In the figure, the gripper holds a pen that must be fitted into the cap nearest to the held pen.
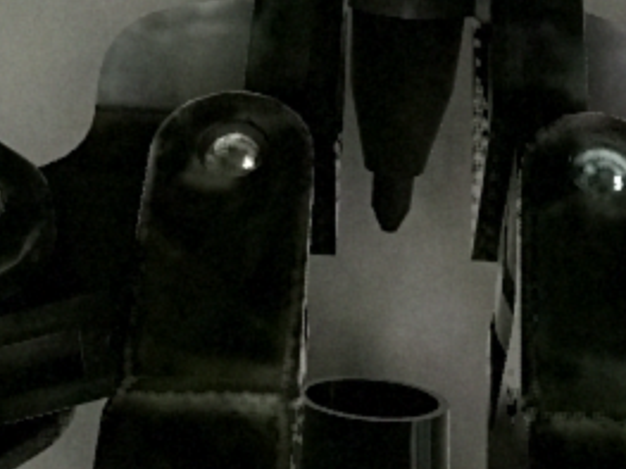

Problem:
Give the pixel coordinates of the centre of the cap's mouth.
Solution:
[372, 398]
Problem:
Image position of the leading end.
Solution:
[388, 232]
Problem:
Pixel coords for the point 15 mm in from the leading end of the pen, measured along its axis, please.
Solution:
[401, 87]
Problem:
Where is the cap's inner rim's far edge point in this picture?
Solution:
[373, 380]
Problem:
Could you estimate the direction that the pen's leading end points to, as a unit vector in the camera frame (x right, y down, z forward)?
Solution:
[-0.08, 0.97, 0.23]
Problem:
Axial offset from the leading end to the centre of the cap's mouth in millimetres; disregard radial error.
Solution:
17.5 mm
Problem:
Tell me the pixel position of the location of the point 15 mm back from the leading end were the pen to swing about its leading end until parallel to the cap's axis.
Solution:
[401, 81]
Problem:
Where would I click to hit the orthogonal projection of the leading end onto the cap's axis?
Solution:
[386, 227]
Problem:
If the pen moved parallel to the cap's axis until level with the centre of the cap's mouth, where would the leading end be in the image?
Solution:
[374, 406]
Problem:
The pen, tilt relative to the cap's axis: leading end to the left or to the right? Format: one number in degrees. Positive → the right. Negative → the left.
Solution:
-0.3
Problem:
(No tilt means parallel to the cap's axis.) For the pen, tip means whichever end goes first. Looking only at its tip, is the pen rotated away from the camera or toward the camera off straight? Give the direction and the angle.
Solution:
Away from the camera, 11.1°
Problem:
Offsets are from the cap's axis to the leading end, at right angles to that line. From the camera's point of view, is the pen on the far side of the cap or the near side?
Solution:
The near side
